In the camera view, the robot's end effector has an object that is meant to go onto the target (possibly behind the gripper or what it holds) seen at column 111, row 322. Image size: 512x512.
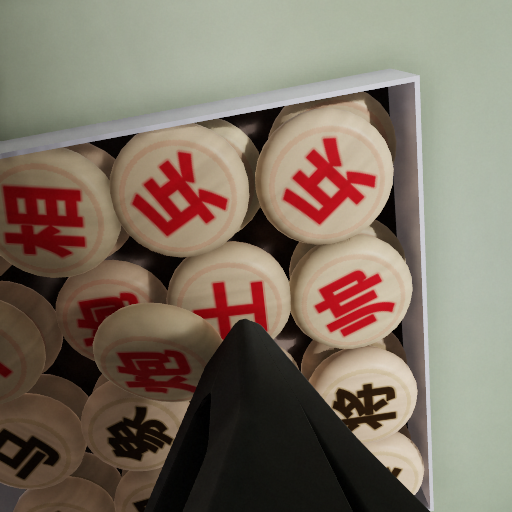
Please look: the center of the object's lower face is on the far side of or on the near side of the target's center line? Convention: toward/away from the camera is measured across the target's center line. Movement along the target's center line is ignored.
near side
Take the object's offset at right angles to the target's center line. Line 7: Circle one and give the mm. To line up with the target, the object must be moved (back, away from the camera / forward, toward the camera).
Back, away from the camera, 6.9 mm
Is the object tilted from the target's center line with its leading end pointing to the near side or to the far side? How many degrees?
near side, 20 degrees
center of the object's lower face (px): [165, 339]
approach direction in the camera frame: [-0.05, -0.41, 0.91]
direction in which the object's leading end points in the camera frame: [0.09, -0.68, 0.73]
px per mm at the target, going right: 4.5
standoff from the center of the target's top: 10.9 mm
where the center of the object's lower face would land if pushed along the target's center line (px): [171, 311]
